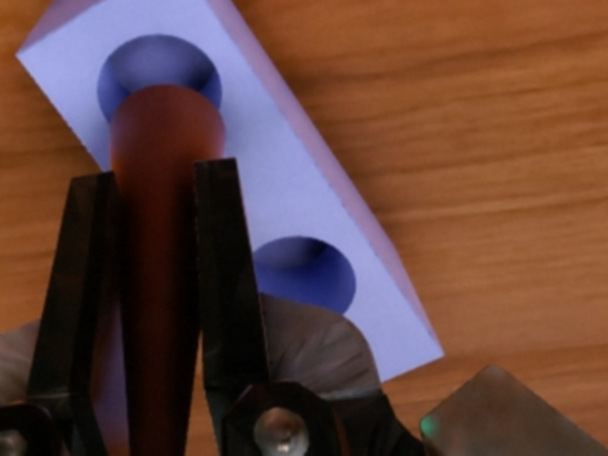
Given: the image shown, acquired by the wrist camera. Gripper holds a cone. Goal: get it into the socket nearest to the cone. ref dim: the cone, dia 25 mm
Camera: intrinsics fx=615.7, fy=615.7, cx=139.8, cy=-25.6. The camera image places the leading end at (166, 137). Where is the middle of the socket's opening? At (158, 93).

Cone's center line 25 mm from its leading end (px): (164, 215)
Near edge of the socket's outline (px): (163, 34)
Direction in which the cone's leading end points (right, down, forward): [0.06, -0.28, 0.96]
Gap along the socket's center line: 3 mm
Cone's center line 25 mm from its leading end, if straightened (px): (162, 213)
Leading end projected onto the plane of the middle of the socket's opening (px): (167, 131)
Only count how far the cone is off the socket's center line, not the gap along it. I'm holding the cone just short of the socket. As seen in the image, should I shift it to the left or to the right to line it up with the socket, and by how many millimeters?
To the left, 2 mm
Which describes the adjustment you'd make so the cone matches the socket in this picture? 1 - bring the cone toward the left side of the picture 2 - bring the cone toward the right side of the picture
1
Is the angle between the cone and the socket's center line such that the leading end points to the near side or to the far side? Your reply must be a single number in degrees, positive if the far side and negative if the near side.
-1
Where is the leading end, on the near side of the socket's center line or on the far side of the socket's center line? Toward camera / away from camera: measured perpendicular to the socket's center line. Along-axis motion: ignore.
Far side
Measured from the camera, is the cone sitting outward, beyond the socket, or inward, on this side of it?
Outward
